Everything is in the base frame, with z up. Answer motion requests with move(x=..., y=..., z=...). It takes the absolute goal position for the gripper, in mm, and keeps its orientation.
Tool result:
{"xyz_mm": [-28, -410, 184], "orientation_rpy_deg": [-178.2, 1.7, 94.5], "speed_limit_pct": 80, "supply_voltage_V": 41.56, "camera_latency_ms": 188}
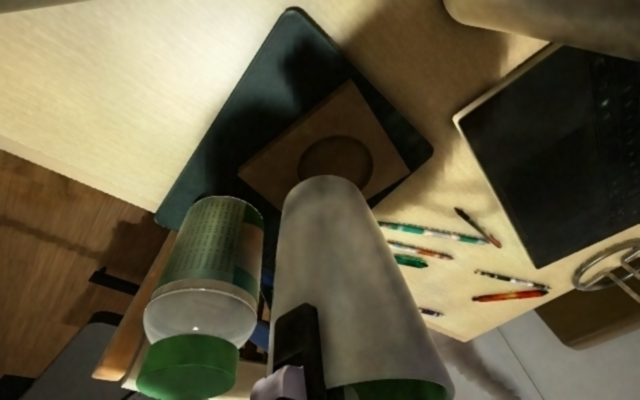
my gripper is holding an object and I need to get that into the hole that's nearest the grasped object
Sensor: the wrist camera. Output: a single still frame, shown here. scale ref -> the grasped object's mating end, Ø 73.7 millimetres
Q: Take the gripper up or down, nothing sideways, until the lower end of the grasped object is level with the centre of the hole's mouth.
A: move(x=-28, y=-410, z=150)
